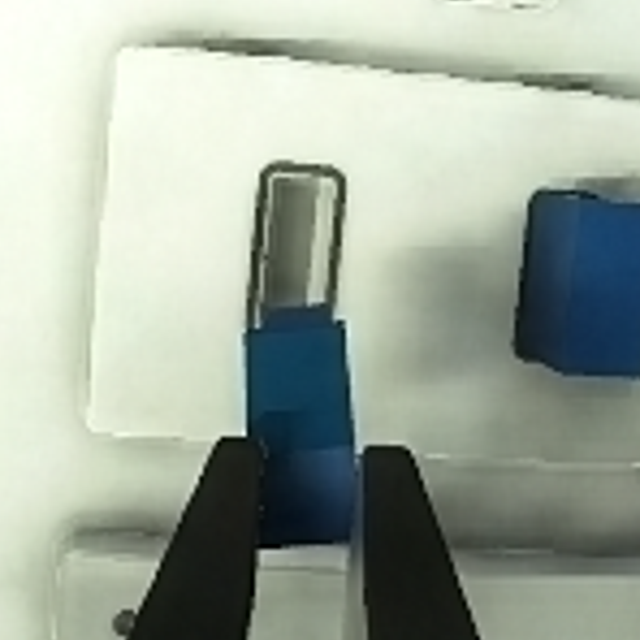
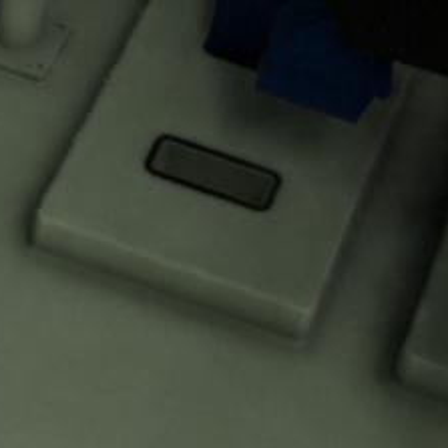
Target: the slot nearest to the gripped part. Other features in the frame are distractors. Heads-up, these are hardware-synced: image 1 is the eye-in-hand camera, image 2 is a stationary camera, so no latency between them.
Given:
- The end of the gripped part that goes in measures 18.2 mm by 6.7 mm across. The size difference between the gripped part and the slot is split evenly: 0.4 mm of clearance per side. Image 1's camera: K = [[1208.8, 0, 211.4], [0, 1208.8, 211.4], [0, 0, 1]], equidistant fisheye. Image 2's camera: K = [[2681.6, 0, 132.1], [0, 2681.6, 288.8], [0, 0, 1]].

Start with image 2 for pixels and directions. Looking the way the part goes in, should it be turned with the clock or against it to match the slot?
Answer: With it

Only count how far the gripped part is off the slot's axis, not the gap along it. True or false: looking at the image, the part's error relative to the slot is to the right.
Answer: True

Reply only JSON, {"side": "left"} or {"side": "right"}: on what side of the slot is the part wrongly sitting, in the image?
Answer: {"side": "right"}

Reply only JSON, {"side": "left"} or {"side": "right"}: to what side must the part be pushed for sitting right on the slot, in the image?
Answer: {"side": "left"}

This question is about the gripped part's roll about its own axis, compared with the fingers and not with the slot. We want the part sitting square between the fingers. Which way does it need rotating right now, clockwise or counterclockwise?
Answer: It needs rotating clockwise, by 9.9°.

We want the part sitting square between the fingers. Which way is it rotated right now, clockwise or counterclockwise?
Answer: Right now it's rotated counterclockwise, by 9.9°.

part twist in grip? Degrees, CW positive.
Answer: -9.9°

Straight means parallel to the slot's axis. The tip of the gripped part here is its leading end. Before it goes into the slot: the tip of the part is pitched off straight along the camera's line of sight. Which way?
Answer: Away from the lens

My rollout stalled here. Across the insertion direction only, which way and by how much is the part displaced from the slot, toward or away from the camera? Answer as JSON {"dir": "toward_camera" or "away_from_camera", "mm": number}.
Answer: {"dir": "toward_camera", "mm": 2}

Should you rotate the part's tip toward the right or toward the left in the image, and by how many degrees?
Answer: Toward the right, 11.7°

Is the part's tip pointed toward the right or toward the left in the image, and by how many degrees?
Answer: Toward the left, 11.7°

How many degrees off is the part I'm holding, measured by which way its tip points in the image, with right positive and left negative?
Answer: -11.7°
